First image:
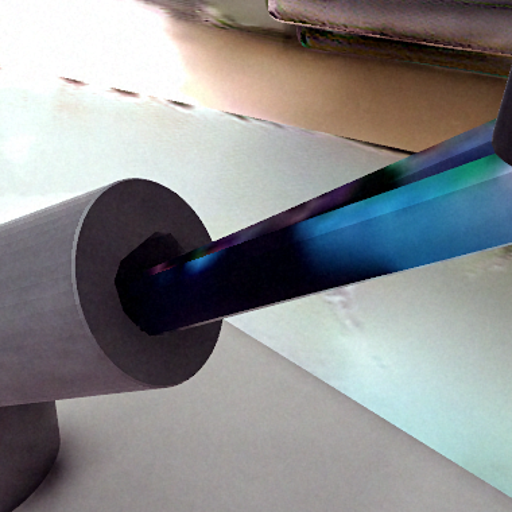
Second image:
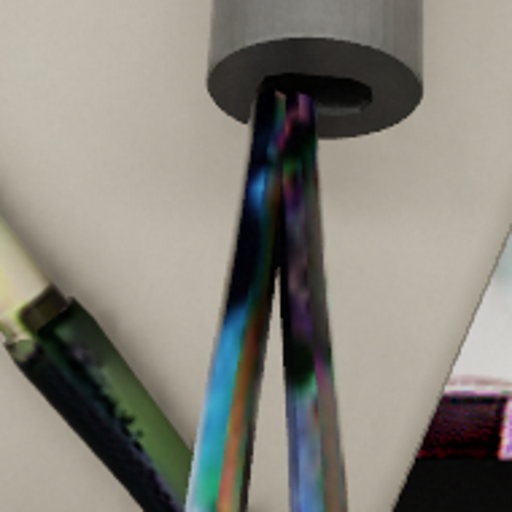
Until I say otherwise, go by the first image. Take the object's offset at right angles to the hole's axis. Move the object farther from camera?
Yes
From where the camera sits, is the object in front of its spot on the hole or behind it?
in front
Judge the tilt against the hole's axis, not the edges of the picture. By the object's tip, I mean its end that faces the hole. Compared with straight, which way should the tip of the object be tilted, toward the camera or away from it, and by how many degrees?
Toward the camera, 2.3°
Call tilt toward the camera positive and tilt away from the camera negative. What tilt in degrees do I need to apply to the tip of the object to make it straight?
+2.3°
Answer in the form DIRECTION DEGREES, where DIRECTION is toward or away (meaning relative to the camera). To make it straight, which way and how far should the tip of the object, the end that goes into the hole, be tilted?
toward 2.3
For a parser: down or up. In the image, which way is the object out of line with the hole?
down
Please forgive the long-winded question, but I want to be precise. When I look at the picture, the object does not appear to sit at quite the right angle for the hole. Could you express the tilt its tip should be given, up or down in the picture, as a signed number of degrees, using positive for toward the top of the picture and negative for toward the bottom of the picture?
+5.4°
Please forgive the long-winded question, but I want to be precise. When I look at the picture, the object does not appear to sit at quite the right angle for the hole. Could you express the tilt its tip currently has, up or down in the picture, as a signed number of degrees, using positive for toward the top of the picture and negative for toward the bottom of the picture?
-5.4°
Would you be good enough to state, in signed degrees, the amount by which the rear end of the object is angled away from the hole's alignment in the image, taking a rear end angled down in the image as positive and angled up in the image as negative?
-5.4°
